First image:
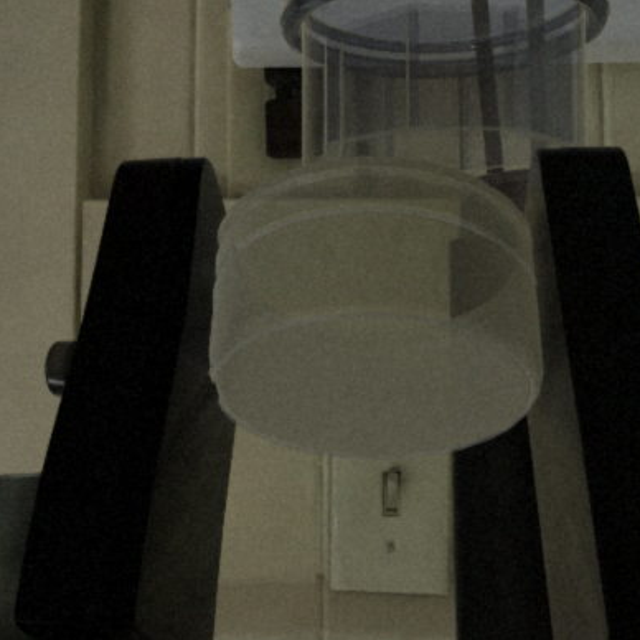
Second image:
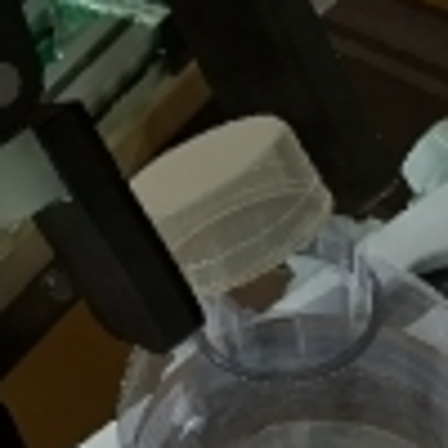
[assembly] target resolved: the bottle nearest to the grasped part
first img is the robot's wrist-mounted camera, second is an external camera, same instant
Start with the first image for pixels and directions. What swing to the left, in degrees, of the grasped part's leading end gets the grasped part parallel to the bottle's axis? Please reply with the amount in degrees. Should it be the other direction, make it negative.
-0.6

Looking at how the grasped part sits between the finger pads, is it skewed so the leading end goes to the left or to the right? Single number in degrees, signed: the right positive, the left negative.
0.3

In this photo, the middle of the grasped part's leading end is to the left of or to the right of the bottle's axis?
left

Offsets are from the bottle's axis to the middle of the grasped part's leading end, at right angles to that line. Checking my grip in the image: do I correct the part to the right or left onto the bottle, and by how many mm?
Right, 6.0 mm

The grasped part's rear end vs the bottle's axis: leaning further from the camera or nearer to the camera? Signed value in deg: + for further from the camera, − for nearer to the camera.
-31.0

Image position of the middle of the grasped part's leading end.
[373, 260]

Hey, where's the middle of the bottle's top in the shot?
[442, 152]

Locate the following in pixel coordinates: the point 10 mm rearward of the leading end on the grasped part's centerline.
[373, 362]

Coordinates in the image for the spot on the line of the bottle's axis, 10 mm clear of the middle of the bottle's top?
[443, 266]

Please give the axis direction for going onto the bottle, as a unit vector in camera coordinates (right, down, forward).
[0.00, -1.00, 0.06]

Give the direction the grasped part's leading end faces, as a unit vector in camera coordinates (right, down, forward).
[0.03, -0.82, 0.57]

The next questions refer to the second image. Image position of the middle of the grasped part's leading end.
[236, 243]

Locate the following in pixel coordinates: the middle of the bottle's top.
[276, 261]

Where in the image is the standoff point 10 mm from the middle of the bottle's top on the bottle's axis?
[270, 217]

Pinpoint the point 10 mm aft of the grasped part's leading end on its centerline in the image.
[203, 185]

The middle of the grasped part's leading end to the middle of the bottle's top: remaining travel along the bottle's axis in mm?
9.5 mm

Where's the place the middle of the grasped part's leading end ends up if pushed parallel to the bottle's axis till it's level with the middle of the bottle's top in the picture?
[244, 284]

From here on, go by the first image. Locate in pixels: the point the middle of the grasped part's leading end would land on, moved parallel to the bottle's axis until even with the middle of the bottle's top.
[373, 153]

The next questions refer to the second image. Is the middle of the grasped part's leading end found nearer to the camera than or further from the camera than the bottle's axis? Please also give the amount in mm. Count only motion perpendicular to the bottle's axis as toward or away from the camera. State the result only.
3.5 mm nearer
